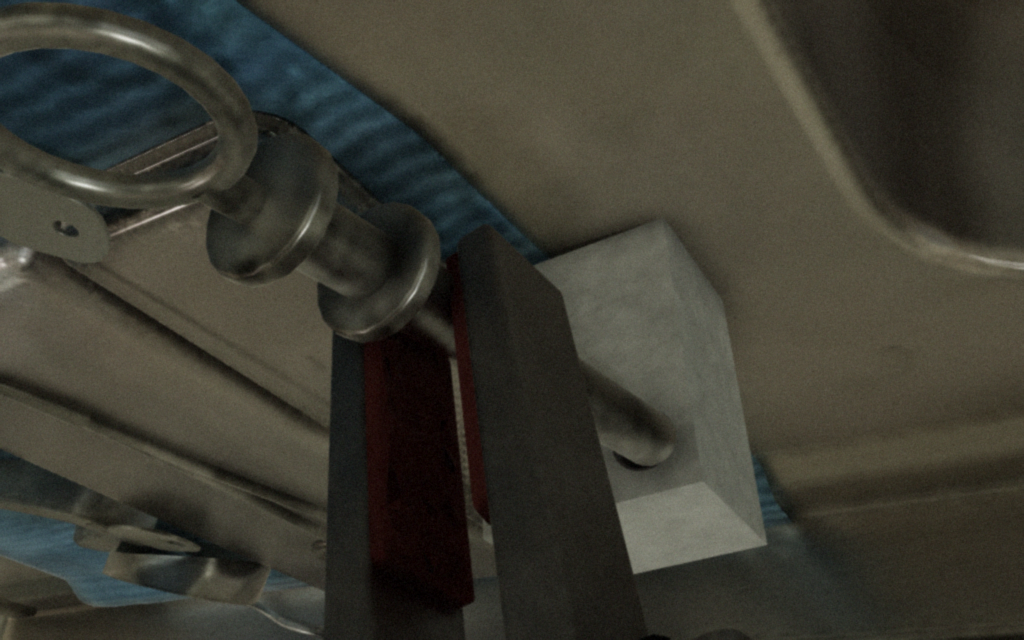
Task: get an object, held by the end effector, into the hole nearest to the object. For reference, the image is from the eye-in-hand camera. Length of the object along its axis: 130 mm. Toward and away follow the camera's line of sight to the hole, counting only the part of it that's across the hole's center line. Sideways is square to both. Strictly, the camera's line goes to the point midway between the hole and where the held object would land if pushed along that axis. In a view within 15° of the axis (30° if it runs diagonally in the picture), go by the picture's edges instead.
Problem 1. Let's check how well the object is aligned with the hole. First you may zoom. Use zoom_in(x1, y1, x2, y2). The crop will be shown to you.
zoom_in(500, 280, 730, 510)
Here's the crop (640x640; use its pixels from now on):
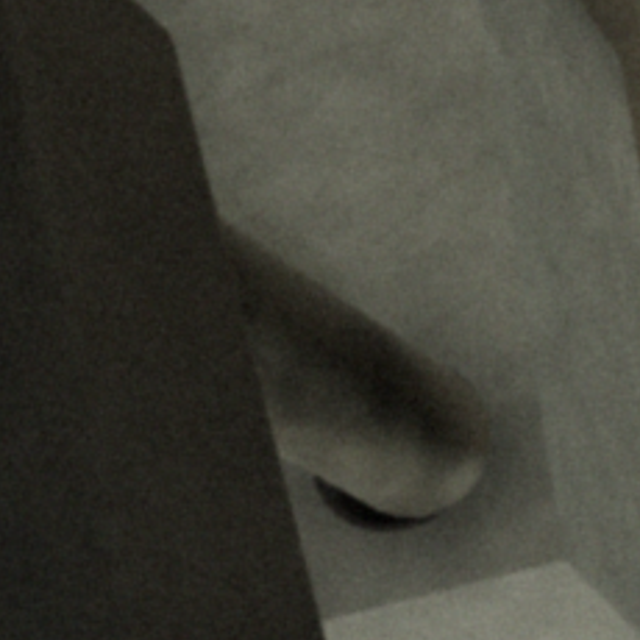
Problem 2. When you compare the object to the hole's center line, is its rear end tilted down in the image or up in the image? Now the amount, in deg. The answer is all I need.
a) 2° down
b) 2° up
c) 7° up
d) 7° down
d
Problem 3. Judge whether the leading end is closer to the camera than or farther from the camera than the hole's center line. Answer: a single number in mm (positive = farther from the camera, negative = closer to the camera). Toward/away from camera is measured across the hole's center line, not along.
-5.1
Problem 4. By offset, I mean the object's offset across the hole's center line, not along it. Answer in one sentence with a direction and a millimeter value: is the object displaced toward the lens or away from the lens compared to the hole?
It is displaced 5.1 mm toward the lens.
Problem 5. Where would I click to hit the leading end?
(429,449)
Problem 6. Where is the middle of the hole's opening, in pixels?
(398,444)
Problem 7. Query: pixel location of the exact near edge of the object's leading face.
(479,496)
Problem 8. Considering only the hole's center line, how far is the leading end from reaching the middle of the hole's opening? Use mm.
4.9 mm
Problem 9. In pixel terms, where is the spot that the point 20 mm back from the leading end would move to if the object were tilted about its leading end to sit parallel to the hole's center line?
(297,321)
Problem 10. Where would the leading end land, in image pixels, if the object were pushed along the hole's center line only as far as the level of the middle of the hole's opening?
(458,477)
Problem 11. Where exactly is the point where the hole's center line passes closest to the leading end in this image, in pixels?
(368,416)
